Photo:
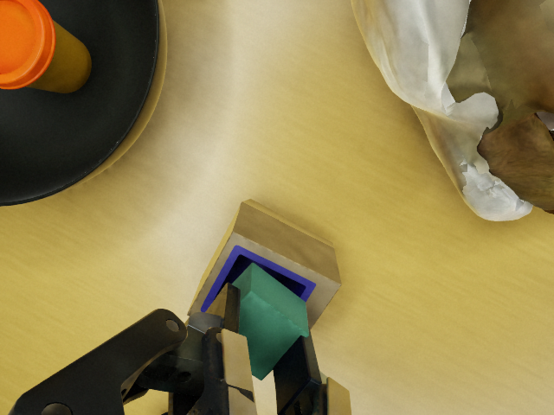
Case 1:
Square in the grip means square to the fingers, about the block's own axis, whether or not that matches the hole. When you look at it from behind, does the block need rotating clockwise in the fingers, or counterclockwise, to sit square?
counterclockwise
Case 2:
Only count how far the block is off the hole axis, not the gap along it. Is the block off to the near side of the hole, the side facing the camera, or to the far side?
far
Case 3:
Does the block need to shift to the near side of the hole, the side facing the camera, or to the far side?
near
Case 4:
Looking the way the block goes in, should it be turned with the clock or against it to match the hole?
Against it
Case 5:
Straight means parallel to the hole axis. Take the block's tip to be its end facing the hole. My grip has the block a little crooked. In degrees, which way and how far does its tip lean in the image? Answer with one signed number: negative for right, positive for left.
4°
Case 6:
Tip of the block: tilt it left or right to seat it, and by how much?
Right by 4°
